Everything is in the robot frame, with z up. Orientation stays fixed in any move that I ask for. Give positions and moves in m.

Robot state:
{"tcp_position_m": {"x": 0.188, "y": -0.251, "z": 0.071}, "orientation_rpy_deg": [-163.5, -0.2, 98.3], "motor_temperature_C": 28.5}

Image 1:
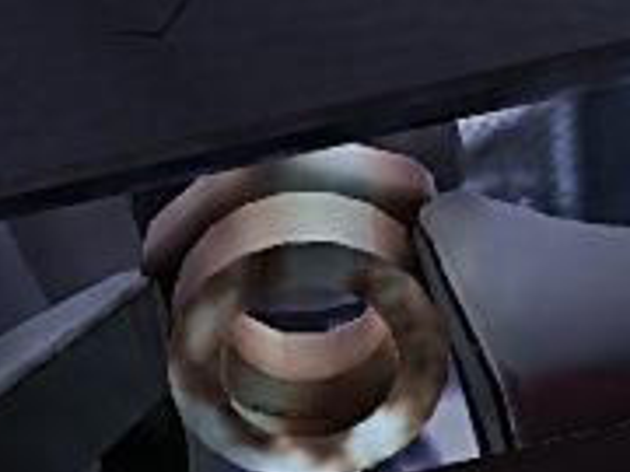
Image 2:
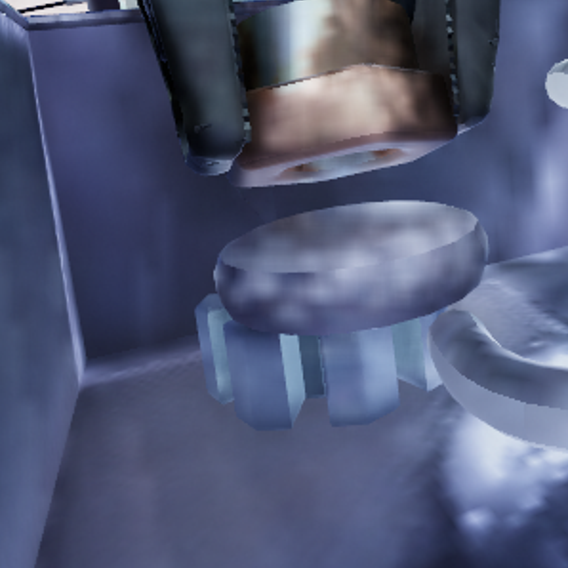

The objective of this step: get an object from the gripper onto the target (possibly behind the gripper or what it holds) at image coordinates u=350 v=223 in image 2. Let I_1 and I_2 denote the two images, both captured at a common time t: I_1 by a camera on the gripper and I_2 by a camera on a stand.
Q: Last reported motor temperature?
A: 28.5 C

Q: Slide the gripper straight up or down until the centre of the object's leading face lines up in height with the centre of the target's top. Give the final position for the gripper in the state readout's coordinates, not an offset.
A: {"x": 0.188, "y": -0.251, "z": 0.064}

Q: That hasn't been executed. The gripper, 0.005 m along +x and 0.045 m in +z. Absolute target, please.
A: {"x": 0.193, "y": -0.251, "z": 0.116}
